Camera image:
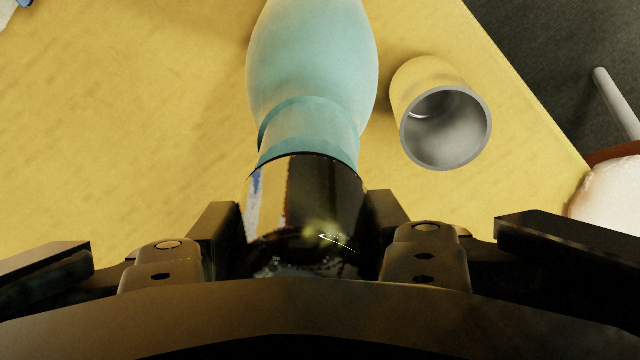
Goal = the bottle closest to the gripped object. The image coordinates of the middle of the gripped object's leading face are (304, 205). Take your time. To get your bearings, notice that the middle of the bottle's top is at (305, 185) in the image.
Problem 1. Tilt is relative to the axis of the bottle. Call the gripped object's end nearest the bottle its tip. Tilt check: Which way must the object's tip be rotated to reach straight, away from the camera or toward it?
The tip must be rotated 7° away from the camera.

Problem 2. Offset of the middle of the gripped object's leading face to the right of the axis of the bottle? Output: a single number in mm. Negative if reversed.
-0.2

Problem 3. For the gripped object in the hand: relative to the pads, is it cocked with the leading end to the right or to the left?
right
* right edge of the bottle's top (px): (359, 188)
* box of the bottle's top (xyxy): [252, 136, 358, 230]
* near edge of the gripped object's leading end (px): (307, 150)
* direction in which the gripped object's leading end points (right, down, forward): [-0.01, -0.57, 0.82]

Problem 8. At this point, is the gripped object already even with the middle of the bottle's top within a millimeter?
no
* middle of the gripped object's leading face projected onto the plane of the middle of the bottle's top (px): (305, 184)
